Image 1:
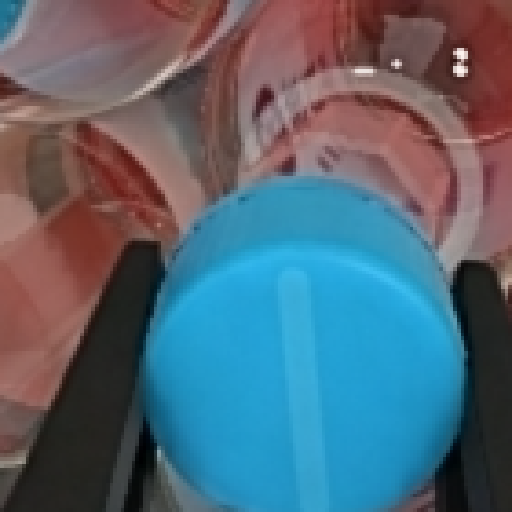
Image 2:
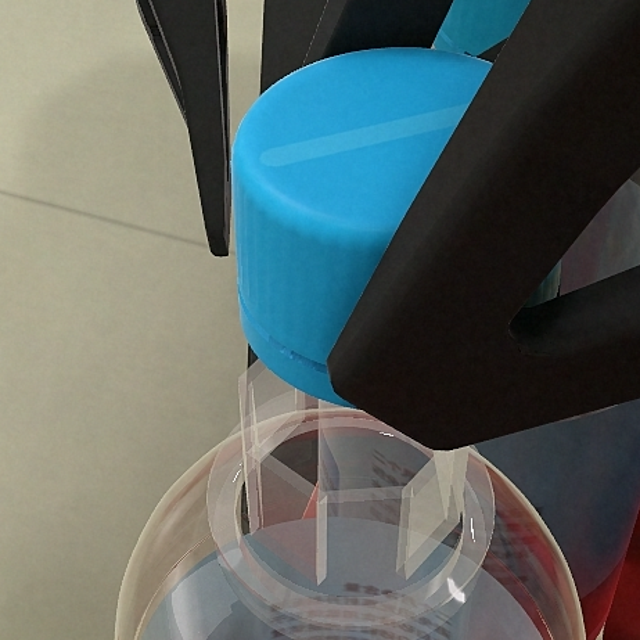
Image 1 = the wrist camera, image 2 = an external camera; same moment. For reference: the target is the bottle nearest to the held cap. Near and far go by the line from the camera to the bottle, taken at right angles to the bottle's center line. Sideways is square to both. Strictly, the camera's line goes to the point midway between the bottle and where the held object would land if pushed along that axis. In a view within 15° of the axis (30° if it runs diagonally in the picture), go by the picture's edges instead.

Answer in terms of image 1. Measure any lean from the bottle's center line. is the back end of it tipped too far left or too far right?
right

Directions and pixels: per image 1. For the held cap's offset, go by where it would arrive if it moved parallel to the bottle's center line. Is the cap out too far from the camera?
Yes
